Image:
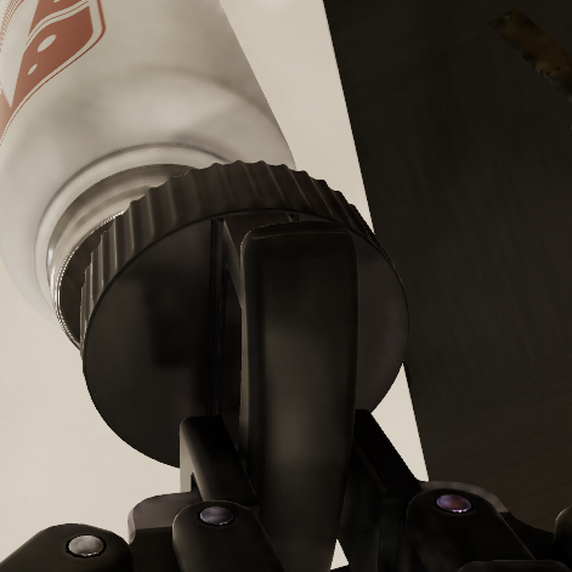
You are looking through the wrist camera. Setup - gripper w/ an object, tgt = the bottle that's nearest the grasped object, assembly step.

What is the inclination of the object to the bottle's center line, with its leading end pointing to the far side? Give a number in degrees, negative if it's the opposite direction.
4

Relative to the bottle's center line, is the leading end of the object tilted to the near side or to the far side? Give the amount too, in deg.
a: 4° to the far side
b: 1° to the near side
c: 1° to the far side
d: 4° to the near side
a

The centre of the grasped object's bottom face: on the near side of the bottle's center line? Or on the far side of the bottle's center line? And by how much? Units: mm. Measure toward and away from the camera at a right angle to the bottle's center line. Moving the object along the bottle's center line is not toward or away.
near side, 16 mm

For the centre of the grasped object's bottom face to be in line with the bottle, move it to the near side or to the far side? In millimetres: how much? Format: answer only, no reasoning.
far side, 16 mm

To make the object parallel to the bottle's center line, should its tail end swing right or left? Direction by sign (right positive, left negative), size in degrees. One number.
0

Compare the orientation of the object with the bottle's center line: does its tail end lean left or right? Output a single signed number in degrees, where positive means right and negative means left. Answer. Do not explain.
0
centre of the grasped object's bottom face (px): [230, 298]
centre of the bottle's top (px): [163, 295]
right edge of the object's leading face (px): [378, 262]
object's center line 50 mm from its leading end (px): [273, 446]
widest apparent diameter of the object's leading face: 302 px
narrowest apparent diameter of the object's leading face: 247 px
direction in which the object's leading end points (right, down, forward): [-0.07, -0.60, 0.79]
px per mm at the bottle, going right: 3.8
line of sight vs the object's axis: 35°
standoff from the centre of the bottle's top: 28 mm
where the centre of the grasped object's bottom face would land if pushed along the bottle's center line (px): [211, 232]
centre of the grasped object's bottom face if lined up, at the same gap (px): [176, 364]
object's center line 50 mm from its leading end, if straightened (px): [276, 458]
